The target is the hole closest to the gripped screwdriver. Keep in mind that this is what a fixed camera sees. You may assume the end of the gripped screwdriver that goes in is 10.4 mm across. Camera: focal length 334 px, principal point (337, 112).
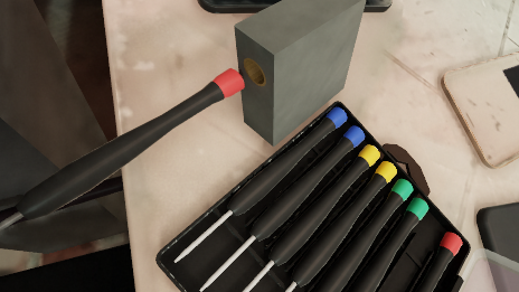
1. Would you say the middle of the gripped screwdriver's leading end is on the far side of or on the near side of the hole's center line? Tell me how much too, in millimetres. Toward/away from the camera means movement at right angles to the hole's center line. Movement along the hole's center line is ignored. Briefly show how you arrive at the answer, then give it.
Leading end at (237, 77), hole at (254, 72)
Gap along the axis ≈ 3.5 mm
Pushed straight in, it lands at (244, 73)
Its miss has a component of 9.4 px to the far side
Scale that way ≈ 1.03 px/mm
Offset = 9.4 / 1.03 = 9.1 mm
So: Far side, 9.1 mm
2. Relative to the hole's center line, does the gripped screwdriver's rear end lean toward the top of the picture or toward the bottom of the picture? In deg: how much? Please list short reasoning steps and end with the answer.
Leading end at (237, 77)
50 mm back along its center line: (126, 147)
If it were straight, that would be at (126, 147)
The difference has a component of 0.3 px toward the bottom of the picture
At about 2.95 px/mm, that's 0.3 / 2.95 = 0.1 mm
Its rear end leans asin(0.1 / 50) = 0° that way
So: 0°
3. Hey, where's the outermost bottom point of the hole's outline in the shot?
(262, 83)
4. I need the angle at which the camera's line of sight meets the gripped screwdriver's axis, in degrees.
66°
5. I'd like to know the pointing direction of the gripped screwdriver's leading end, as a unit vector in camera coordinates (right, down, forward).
[0.62, -0.55, 0.56]
